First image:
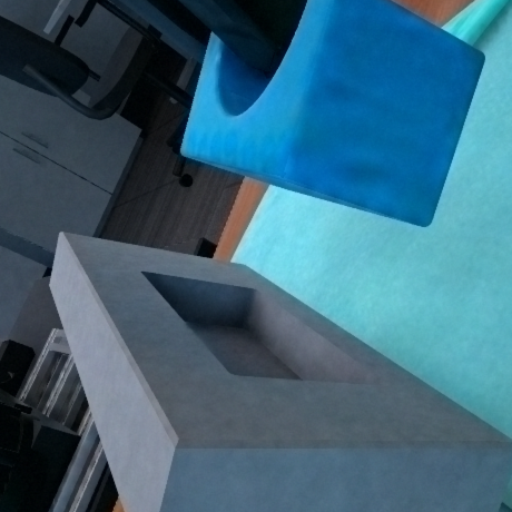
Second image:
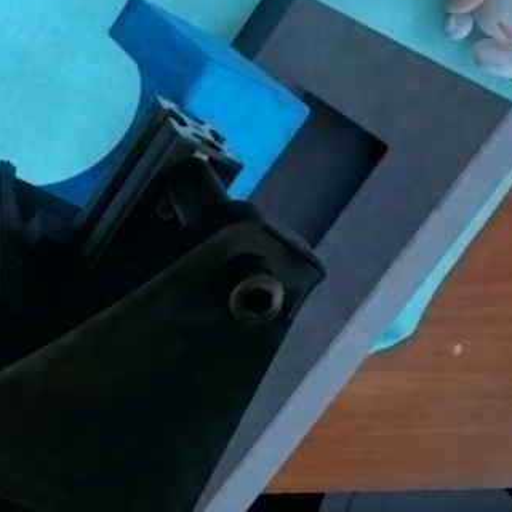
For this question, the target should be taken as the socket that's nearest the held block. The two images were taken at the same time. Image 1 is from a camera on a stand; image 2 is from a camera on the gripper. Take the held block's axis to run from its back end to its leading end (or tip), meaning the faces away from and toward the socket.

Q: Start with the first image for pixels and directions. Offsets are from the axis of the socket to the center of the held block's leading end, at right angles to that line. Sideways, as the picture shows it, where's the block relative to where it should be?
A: Too far right
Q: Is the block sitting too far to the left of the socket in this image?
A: No
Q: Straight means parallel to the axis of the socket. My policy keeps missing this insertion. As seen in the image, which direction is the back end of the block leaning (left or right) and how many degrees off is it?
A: Right, 2.2 degrees
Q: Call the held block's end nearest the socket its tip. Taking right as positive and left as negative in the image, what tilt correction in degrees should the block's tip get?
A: 2.2°
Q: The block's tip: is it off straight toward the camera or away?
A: Toward, by 2.0°.
